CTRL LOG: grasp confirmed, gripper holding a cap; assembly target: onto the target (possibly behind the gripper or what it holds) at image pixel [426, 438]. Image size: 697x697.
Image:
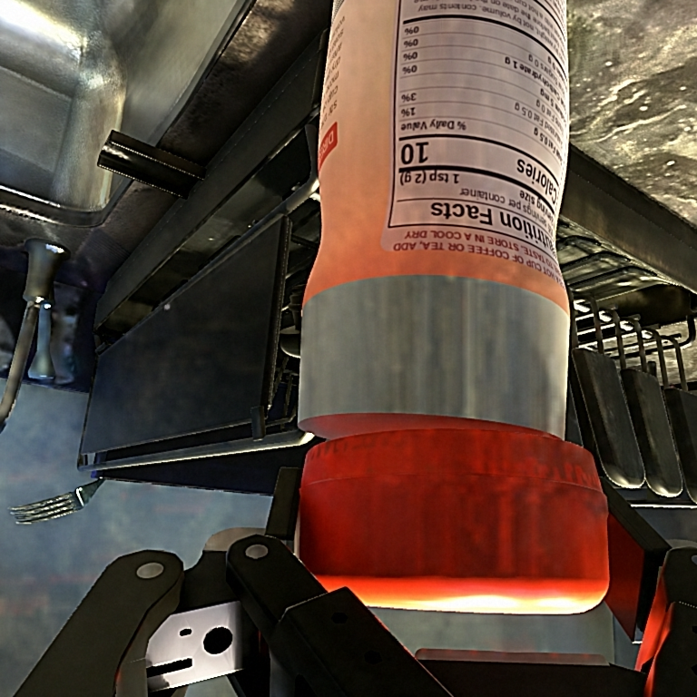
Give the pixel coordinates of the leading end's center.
[444, 460]

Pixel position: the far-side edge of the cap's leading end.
[442, 482]

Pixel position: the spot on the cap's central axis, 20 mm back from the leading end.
[446, 541]

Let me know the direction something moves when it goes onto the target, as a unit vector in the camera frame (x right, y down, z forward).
[0.09, -0.96, 0.28]

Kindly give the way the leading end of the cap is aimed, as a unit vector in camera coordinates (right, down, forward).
[0.04, -0.93, 0.36]

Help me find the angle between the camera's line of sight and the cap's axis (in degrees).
79

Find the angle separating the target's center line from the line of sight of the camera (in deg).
82

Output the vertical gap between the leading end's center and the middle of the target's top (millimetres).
5

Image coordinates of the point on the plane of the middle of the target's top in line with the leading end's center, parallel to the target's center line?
[445, 442]

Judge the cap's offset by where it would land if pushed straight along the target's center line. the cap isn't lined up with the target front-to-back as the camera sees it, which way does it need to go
forward, toward the camera

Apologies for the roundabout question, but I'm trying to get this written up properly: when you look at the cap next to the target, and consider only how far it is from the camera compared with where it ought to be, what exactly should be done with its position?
Move it closer to the camera

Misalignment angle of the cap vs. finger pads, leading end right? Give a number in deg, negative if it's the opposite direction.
1

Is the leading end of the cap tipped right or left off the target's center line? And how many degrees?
3° left

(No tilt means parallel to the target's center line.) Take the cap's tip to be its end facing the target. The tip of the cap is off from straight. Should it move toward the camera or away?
toward
